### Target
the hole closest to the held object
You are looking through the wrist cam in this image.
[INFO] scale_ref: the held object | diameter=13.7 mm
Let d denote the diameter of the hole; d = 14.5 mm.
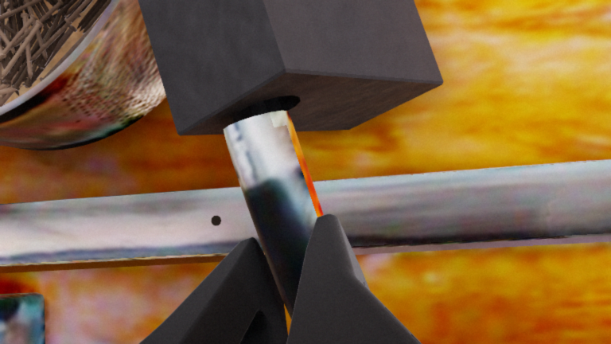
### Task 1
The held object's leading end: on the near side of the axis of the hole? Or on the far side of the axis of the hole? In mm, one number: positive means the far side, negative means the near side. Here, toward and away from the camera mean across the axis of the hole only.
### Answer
-3.7
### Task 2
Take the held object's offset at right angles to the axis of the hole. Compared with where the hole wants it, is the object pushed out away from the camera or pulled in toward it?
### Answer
Pulled in
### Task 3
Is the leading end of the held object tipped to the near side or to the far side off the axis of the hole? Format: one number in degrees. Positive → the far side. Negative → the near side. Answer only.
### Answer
-5
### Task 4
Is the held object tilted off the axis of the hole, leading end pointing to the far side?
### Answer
No
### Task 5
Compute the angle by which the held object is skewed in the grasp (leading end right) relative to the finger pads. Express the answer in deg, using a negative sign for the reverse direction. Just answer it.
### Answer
-1
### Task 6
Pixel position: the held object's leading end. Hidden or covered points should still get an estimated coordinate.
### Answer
[255, 119]
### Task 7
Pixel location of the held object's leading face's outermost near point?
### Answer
[253, 114]
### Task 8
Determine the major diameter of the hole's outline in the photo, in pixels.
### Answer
71 px
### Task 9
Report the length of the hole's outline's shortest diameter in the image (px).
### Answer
18 px
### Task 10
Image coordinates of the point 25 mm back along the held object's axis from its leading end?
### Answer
[295, 242]
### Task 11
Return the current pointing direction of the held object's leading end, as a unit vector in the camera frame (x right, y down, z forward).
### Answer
[-0.31, -0.95, 0.06]
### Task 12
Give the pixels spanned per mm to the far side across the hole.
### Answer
1.3
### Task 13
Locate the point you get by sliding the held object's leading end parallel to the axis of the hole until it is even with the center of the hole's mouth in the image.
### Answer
[252, 109]
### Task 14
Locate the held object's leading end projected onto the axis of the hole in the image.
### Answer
[270, 120]
